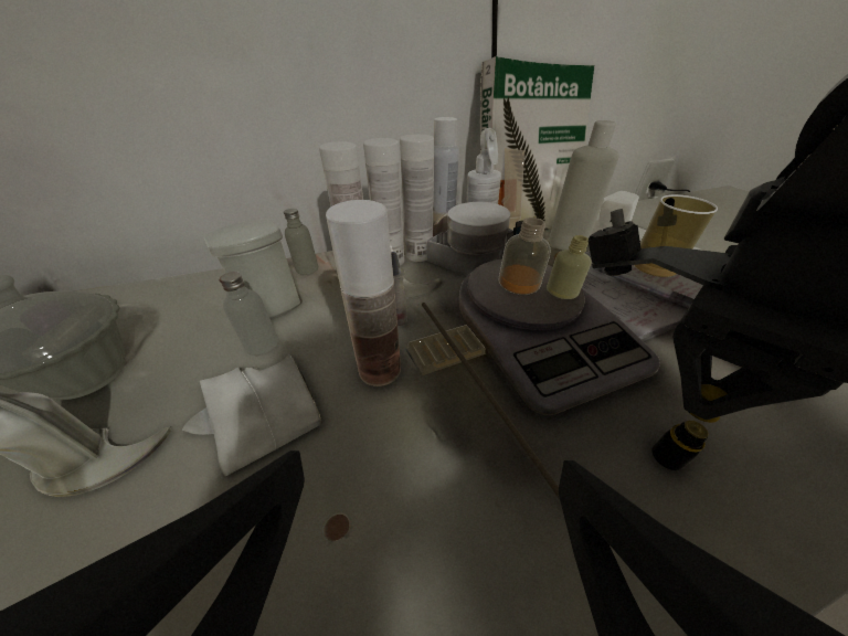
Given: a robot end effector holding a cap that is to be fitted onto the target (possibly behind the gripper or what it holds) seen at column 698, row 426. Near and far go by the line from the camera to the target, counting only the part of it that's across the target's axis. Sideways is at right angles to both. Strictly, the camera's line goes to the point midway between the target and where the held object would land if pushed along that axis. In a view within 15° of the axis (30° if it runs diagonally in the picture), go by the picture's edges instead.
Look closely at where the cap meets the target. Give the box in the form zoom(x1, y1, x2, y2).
zoom(640, 350, 760, 470)
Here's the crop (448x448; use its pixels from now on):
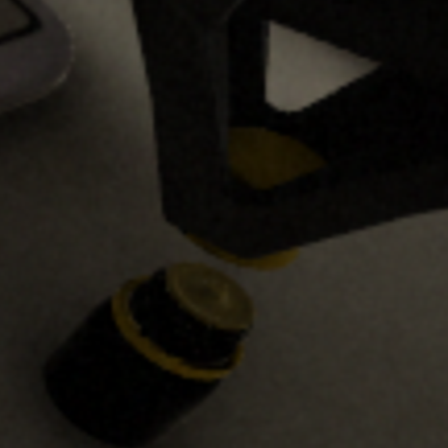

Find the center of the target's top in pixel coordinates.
(218, 286)

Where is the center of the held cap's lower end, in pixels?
(228, 223)

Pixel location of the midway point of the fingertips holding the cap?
(222, 201)

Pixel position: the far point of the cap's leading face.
(254, 197)

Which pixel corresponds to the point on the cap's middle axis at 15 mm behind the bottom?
(267, 176)

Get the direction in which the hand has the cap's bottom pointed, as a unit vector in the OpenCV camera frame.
[0.04, 0.78, 0.62]

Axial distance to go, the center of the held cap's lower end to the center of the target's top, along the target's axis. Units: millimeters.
18.7 mm

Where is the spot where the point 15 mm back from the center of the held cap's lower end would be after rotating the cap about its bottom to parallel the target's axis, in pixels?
(272, 179)

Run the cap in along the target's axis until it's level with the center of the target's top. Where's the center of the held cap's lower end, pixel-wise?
(178, 273)

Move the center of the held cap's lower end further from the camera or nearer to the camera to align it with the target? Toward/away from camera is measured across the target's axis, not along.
Further
